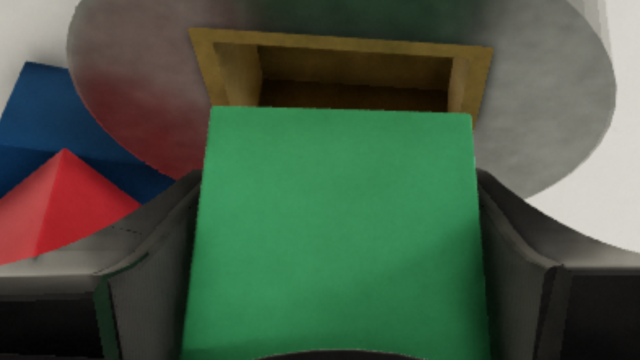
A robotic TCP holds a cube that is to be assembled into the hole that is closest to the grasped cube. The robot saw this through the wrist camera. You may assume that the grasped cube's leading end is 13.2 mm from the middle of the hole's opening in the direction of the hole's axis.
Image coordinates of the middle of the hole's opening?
(344, 119)

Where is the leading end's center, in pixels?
(340, 169)

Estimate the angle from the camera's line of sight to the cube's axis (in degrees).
62

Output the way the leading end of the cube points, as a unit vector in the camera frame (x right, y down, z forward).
[-0.02, -0.86, 0.51]

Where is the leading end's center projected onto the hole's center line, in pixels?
(338, 170)

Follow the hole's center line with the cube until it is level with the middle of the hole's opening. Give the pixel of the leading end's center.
(346, 118)

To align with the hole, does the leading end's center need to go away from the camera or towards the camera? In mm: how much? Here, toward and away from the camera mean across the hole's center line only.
0.5 mm away

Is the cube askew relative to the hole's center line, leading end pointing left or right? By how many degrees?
4° left

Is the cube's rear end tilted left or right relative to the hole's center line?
right

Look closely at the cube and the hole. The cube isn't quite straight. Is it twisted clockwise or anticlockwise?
clockwise
